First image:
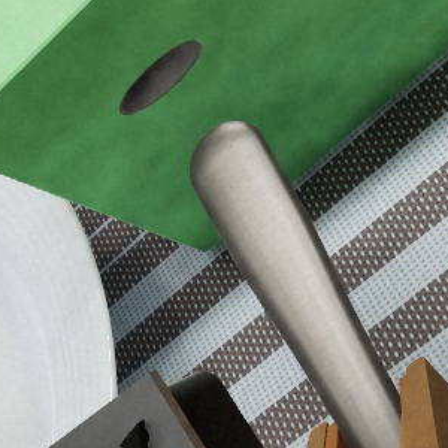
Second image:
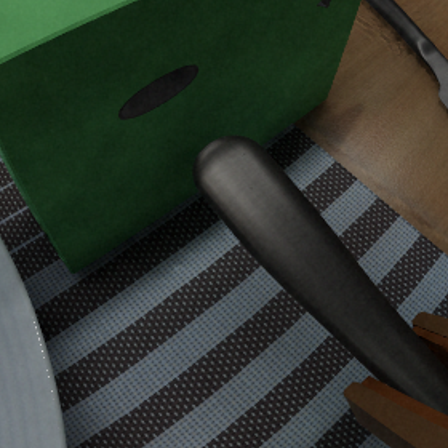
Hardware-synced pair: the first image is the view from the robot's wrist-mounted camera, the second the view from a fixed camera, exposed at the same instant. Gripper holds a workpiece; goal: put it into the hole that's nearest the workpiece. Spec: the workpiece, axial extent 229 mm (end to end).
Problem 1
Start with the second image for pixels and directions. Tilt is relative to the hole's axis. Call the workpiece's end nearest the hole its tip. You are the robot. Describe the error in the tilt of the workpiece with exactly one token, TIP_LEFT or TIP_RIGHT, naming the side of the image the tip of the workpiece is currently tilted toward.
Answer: TIP_RIGHT
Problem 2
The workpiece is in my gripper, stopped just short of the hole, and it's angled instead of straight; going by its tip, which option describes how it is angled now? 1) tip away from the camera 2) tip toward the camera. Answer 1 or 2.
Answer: 2
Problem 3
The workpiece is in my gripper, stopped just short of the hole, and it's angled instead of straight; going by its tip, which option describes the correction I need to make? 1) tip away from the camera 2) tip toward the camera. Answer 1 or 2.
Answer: 1
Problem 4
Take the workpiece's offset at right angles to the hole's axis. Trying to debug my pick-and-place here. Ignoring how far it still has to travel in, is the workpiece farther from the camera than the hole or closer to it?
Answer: Farther
